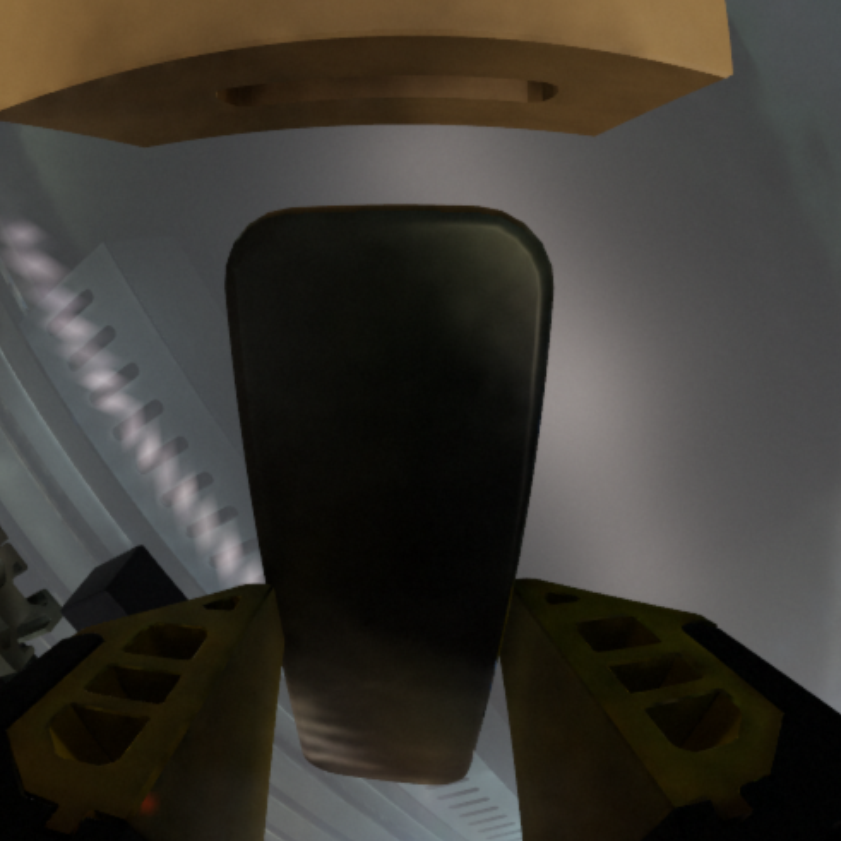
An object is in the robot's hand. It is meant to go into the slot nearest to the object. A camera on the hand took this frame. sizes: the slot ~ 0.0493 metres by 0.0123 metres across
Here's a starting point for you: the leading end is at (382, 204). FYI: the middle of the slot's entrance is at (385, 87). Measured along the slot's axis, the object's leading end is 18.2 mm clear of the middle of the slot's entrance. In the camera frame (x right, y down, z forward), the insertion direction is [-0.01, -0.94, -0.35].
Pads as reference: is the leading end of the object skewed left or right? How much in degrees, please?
0°
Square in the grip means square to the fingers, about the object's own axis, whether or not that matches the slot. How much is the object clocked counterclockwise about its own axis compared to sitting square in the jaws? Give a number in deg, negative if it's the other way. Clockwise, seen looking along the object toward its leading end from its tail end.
9
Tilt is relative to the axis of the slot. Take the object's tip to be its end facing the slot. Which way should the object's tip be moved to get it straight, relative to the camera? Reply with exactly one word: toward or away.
away
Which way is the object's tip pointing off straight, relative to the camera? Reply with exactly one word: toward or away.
toward
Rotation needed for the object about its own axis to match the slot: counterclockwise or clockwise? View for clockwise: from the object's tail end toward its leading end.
Clockwise
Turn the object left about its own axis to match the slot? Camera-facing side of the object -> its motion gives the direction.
No
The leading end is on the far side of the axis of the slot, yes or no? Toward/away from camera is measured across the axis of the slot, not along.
No
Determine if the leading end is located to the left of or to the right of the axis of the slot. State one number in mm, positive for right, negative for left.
-0.5
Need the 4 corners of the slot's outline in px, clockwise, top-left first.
(206, 91), (566, 84), (545, 104), (235, 108)
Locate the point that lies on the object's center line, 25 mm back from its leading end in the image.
(384, 387)
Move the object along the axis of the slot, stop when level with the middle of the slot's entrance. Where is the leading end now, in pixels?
(381, 69)
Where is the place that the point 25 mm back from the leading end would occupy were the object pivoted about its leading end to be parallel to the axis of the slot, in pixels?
(383, 392)
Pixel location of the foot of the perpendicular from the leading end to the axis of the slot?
(386, 207)
